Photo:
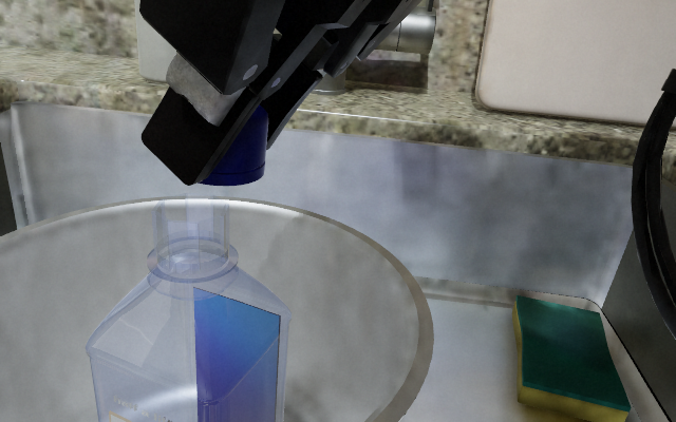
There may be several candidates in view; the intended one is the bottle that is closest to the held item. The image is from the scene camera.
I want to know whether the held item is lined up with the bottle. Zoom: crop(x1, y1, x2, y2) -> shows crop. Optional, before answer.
crop(80, 100, 280, 300)
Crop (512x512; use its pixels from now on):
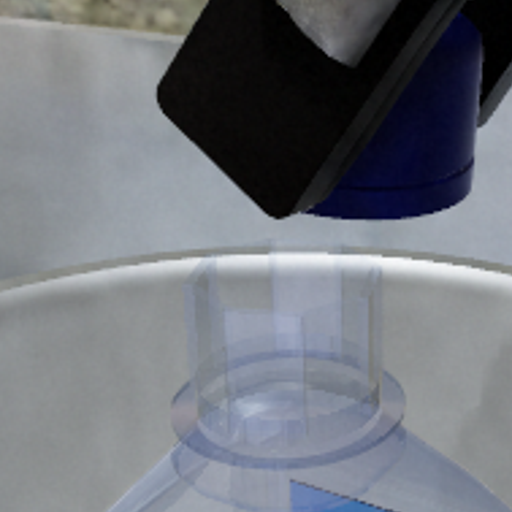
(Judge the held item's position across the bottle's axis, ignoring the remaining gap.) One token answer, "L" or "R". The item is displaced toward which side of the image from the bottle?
R
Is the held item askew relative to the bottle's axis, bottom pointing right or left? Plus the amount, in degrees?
left, 3°
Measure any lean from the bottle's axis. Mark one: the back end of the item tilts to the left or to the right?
right
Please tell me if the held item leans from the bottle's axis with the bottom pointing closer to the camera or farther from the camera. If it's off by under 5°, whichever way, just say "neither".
neither
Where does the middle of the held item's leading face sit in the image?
(352, 172)
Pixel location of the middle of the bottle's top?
(284, 274)
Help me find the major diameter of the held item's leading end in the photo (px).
244 px
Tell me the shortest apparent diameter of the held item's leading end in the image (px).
88 px
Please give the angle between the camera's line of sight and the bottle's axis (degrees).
65°
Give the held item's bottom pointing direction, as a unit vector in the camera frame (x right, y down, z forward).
[-0.15, 0.89, 0.42]
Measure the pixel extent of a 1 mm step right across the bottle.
7.7
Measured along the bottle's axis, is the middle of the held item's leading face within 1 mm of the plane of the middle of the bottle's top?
no
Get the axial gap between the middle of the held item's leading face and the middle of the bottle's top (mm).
14 mm
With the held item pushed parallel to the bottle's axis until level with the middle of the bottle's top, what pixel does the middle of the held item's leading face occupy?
(353, 270)
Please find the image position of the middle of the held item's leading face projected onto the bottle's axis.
(281, 174)
